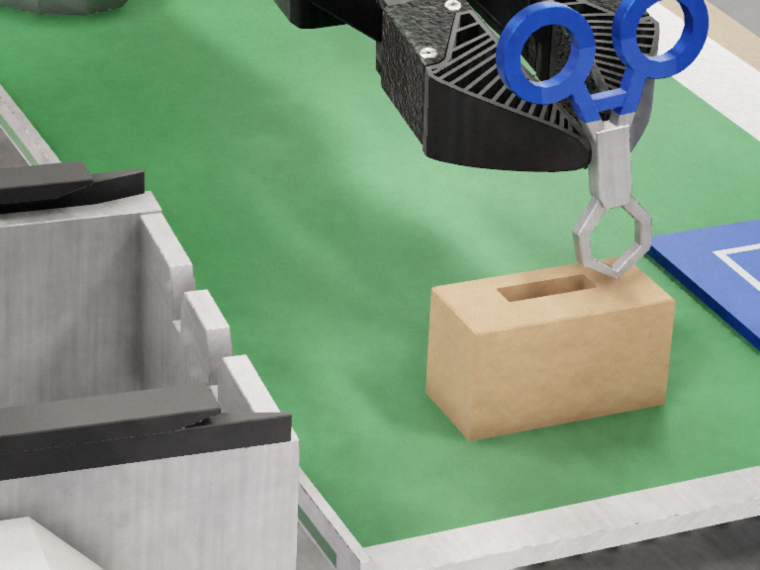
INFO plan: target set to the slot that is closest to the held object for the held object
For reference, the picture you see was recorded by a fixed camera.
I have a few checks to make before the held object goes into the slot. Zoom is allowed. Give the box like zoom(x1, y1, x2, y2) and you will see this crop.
zoom(370, 0, 760, 390)
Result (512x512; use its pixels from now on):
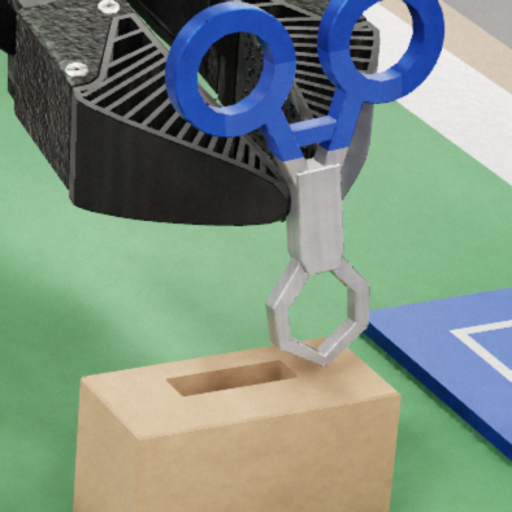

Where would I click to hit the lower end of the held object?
(321, 363)

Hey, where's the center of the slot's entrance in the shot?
(231, 378)

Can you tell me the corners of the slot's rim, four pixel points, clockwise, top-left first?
(164, 378), (280, 359), (299, 377), (182, 396)

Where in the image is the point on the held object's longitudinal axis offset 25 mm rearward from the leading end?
(315, 253)

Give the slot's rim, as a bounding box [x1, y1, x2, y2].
[164, 359, 299, 396]

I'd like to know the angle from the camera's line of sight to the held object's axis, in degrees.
65.4°

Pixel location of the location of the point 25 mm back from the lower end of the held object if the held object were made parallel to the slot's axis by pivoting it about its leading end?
(330, 255)

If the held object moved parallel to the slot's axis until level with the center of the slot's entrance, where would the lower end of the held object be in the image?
(319, 379)

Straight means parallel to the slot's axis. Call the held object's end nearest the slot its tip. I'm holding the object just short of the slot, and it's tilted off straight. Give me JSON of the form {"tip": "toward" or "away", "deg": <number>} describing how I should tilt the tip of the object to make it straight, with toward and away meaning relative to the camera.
{"tip": "away", "deg": 1.8}

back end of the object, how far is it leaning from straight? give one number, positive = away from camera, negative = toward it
+1.8°

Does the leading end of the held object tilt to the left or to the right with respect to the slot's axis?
right

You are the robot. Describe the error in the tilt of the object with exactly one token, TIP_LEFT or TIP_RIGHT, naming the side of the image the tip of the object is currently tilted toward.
TIP_RIGHT

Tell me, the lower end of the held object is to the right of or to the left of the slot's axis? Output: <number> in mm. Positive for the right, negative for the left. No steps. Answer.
+18

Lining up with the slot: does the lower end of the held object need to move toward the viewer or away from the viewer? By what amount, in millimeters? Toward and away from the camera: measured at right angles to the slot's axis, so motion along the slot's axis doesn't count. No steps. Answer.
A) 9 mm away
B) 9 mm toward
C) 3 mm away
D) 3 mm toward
D

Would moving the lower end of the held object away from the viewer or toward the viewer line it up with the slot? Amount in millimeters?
toward, 3 mm

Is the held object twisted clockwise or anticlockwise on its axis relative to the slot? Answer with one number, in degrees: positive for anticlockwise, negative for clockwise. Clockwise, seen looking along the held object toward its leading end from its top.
-1.0
